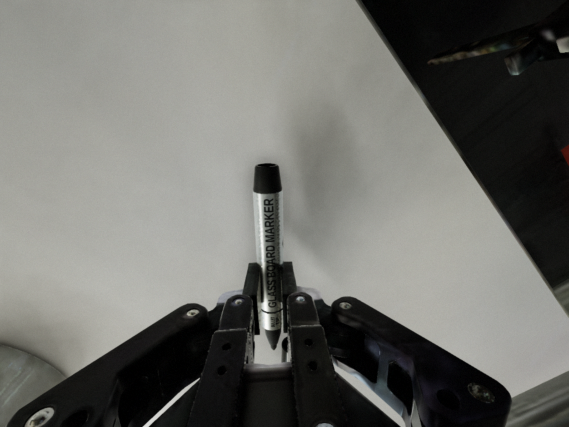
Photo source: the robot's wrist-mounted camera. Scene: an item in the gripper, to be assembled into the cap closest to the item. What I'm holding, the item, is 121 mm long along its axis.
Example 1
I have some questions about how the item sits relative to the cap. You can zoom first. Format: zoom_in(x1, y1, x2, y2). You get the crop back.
zoom_in(180, 277, 330, 427)
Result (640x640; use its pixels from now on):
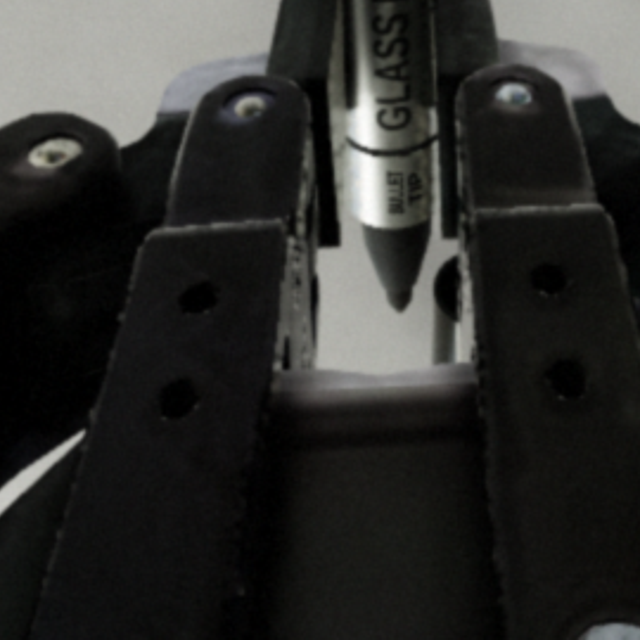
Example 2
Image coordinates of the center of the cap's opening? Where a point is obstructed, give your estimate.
[476, 287]
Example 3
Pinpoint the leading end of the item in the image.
[399, 310]
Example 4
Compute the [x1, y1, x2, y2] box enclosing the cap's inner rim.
[439, 255, 515, 321]
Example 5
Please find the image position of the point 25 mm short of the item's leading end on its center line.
[394, 181]
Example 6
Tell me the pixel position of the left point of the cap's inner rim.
[438, 288]
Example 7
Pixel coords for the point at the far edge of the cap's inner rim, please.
[474, 255]
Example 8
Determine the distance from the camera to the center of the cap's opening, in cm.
21.6 cm
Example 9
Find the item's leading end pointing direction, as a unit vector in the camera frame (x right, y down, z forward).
[0.01, 0.94, 0.35]
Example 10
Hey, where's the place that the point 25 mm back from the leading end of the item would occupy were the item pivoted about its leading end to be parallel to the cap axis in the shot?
[393, 188]
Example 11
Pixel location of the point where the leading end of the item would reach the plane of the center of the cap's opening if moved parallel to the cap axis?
[403, 388]
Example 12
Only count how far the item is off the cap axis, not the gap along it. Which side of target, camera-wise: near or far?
Near.
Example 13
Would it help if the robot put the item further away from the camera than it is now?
Yes
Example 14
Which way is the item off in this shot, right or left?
It's off to the left.
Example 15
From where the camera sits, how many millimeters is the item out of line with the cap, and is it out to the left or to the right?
12.8 mm, to the left
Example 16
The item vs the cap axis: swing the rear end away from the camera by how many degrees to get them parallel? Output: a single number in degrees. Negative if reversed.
-3
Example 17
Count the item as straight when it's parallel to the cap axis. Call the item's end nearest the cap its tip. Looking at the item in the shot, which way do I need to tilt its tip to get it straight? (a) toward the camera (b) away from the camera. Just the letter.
b
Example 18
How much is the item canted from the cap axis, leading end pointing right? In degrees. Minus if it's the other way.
0
